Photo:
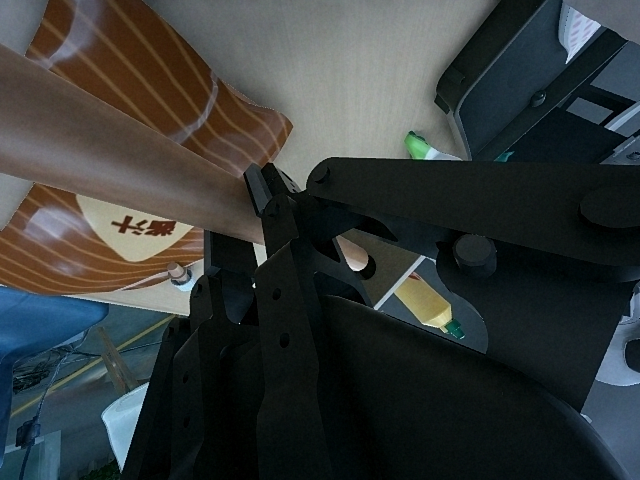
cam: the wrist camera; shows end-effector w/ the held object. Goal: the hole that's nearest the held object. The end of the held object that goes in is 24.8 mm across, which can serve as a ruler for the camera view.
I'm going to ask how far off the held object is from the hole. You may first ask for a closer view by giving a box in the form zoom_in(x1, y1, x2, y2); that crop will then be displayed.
zoom_in(320, 190, 420, 290)
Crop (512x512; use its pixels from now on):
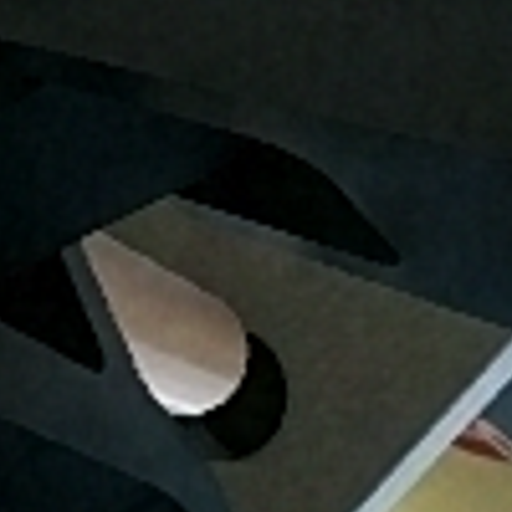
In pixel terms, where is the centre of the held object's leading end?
(189, 353)
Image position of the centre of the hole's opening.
(219, 392)
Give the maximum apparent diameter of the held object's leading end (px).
121 px
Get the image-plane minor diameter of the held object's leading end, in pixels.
114 px
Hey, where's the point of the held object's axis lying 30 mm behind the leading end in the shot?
(128, 328)
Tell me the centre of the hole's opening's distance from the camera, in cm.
24.3 cm
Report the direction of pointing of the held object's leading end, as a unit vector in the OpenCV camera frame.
[0.51, 0.23, 0.83]
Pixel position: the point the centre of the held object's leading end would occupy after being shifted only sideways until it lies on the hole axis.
(178, 389)
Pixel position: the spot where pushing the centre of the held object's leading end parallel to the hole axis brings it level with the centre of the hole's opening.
(229, 360)
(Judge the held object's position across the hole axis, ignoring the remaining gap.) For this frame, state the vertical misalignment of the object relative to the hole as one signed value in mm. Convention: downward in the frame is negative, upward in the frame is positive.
+7.3 mm
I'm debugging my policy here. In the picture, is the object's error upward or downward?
Upward
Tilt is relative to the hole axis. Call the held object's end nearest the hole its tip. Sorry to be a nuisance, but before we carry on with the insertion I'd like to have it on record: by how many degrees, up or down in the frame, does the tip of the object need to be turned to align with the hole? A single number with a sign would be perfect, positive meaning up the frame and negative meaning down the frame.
+5°
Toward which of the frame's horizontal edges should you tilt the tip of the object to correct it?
Toward the top edge
